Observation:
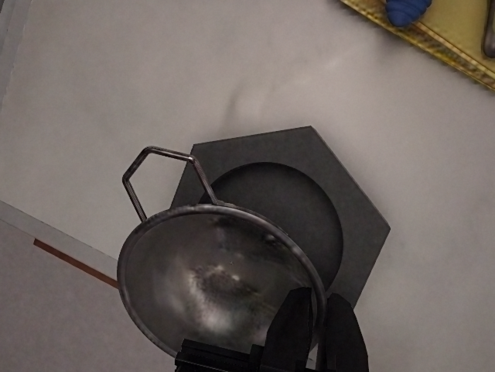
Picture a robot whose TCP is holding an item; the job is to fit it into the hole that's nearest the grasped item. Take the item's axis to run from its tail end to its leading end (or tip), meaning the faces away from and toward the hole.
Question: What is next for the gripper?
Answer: Swing the item's tail end 2° left and 23° toward the top of the picture, pivoting on its leading end. Shift the item 11.5 mm right and 8.3 mm toward the top of the picture. Then guide it straight in.
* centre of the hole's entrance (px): (263, 240)
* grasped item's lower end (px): (232, 262)
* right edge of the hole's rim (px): (343, 244)
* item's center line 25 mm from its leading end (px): (219, 294)
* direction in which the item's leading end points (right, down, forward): [0.20, -0.44, 0.88]
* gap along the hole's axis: 21.7 mm
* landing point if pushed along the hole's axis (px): (243, 253)
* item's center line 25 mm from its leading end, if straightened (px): (216, 274)
